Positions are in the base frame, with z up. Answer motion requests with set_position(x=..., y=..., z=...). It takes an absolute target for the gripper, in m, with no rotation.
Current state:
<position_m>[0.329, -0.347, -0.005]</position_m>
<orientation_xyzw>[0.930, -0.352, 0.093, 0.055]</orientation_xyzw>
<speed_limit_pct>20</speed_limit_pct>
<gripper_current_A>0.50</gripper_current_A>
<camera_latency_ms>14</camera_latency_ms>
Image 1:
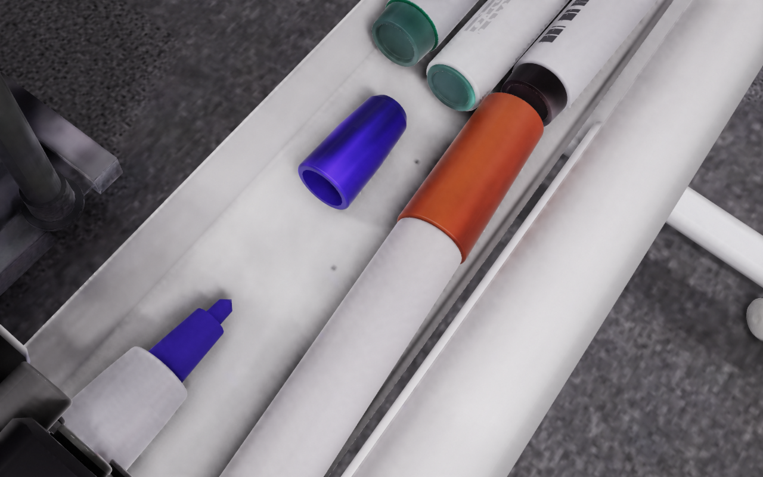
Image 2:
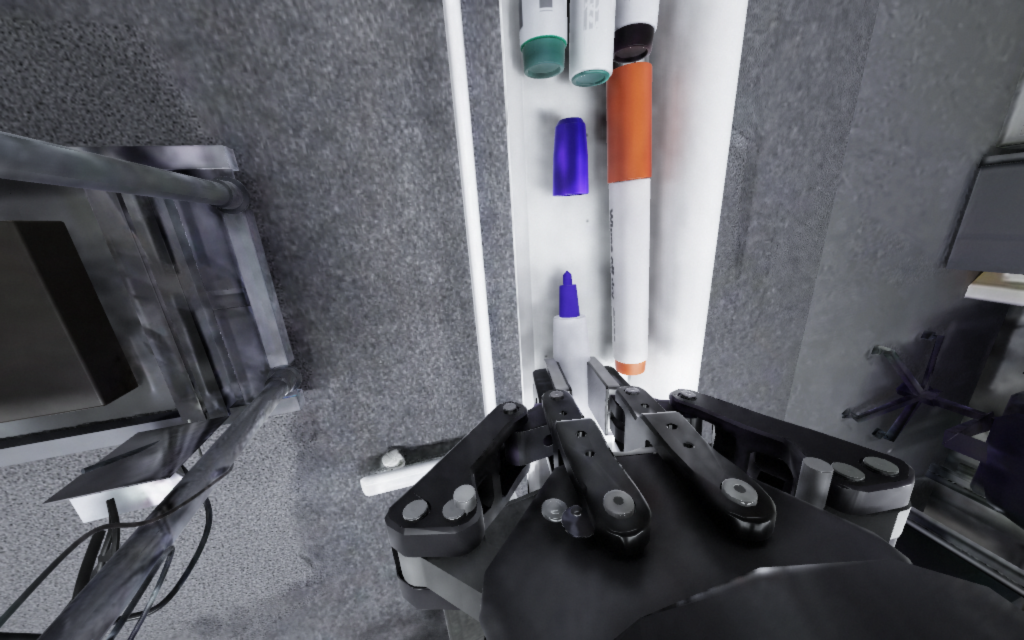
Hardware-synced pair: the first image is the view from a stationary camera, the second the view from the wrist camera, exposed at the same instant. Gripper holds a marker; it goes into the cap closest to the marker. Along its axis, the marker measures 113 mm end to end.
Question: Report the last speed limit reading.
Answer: 20%

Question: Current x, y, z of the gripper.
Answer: [0.329, -0.347, -0.005]

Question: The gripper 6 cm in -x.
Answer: set_position(x=0.269, y=-0.347, z=-0.005)
